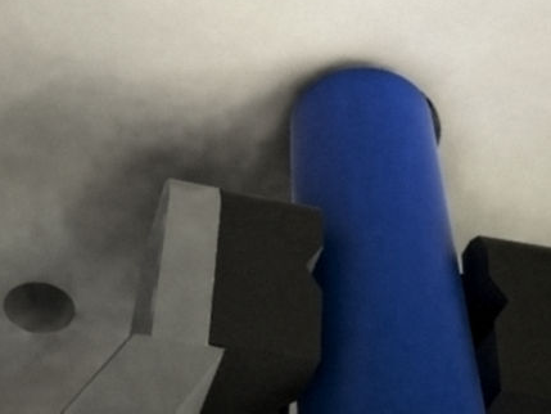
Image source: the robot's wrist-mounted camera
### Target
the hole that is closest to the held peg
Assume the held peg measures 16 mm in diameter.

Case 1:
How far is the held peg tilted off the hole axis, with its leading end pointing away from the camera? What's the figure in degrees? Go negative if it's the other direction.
0
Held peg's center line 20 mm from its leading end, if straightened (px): (368, 250)
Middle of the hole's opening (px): (365, 134)
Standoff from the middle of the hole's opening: 1.6 mm
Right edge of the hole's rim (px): (439, 130)
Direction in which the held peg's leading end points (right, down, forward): [-0.02, -0.49, 0.87]
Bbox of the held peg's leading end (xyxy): [290, 65, 431, 177]
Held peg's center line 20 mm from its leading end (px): (373, 249)
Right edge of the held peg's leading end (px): (431, 117)
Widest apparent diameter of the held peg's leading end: 142 px
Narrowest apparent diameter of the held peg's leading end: 112 px

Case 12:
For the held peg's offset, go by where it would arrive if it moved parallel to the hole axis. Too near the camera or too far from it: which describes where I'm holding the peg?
Too near the camera.

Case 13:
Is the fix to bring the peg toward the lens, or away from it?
Away from the lens, 3.0 mm.
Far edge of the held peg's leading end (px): (364, 177)
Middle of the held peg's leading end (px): (360, 122)
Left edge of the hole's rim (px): (290, 138)
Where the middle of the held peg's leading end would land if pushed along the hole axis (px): (360, 113)
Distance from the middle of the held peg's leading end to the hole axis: 3.0 mm
